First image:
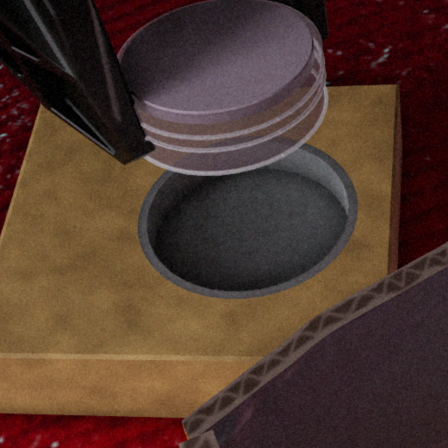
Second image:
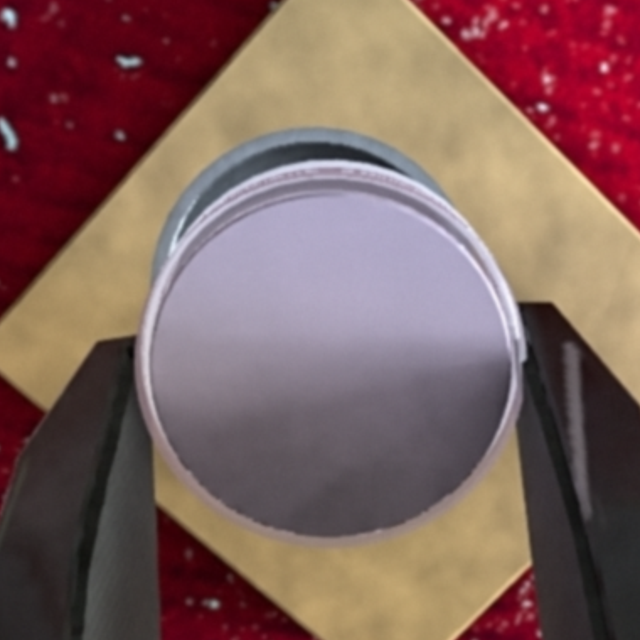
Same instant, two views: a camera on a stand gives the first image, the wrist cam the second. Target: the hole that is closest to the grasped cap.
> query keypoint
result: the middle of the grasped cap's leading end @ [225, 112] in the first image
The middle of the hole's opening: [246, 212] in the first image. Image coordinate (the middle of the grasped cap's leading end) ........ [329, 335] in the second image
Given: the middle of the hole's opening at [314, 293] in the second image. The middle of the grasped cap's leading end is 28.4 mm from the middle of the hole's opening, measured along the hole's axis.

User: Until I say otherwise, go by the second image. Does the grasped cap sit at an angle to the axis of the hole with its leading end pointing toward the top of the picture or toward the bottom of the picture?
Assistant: Up
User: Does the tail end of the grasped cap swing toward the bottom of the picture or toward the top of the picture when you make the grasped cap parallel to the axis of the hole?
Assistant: Up
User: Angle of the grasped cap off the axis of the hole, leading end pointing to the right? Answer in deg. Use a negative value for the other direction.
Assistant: 3
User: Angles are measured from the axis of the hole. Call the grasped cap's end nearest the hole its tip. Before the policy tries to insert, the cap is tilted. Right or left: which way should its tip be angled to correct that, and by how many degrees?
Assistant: Left, 3 degrees
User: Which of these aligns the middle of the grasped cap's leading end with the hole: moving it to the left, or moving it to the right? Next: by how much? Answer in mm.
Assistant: Left, 1 mm
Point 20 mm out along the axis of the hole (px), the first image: [233, 142]
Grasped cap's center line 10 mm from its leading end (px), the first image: [218, 68]
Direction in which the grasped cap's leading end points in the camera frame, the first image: [0.17, 0.71, 0.68]
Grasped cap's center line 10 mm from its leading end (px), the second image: [329, 363]
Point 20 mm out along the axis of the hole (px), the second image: [321, 323]
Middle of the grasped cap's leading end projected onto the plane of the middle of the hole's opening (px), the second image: [318, 290]
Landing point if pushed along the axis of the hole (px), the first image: [245, 215]
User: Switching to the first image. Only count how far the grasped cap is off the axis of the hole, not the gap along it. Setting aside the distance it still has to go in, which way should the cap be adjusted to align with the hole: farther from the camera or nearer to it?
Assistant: Farther
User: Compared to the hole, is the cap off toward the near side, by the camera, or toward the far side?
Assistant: Toward the near side, 1 mm.
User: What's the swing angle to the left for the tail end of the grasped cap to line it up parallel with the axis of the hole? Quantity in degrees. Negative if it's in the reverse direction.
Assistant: 1
